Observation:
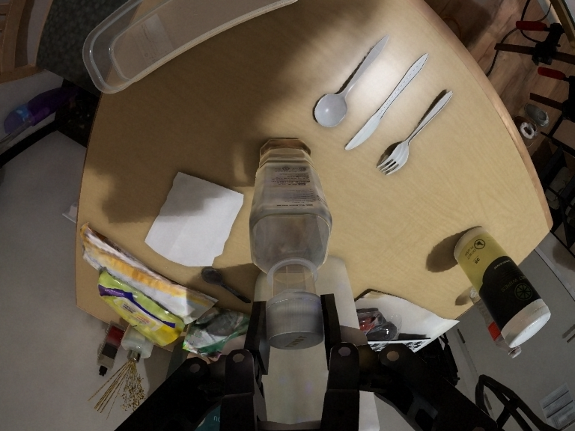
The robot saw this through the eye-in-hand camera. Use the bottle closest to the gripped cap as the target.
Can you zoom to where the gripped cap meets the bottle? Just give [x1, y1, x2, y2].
[230, 250, 330, 350]
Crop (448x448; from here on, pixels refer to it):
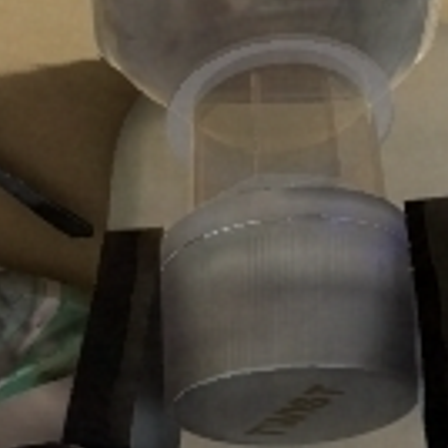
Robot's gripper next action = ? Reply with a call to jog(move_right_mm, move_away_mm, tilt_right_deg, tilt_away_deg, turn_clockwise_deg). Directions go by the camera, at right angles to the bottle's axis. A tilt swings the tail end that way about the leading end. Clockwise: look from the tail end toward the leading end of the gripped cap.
jog(0.2, 3.5, 0, -10, 0)
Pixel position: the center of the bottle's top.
(287, 235)
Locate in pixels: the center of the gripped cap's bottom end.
(286, 248)
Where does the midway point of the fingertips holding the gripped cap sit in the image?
(294, 264)
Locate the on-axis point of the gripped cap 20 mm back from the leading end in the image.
(295, 399)
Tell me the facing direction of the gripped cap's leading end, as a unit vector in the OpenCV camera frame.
[-0.04, -0.69, 0.73]
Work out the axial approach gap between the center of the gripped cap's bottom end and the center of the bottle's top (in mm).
4.7 mm
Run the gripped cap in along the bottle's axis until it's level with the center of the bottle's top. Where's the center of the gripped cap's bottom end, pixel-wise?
(284, 219)
